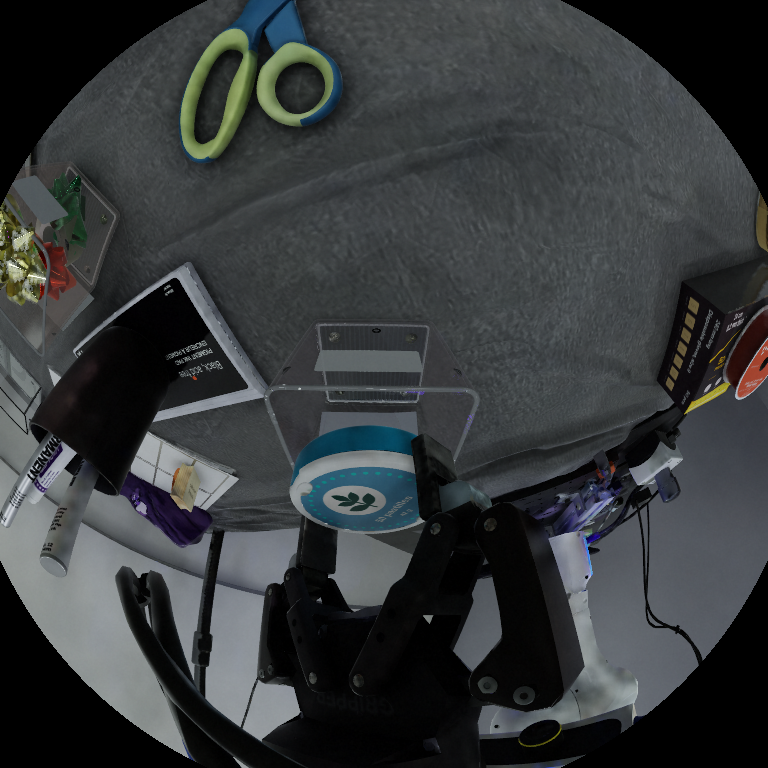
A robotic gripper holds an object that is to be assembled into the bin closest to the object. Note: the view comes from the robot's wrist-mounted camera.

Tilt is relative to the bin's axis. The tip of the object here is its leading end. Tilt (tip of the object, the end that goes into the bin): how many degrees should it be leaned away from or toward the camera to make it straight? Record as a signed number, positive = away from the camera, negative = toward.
-5.5°
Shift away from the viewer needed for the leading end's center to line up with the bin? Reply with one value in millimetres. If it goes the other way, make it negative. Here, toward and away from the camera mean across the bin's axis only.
0.5
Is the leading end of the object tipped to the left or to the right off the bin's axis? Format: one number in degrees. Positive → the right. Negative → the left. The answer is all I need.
-1.3
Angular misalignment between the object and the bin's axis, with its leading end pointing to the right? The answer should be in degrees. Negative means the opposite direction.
-1.3
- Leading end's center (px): x=369, y=471
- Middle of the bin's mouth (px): x=371, y=453
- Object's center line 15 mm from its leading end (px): x=369, y=496
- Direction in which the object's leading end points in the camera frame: [-0.04, -0.62, 0.78]
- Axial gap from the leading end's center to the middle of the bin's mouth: 12.1 mm
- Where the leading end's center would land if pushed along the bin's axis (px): x=369, y=452
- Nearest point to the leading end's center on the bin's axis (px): x=371, y=472
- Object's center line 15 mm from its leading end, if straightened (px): x=368, y=497
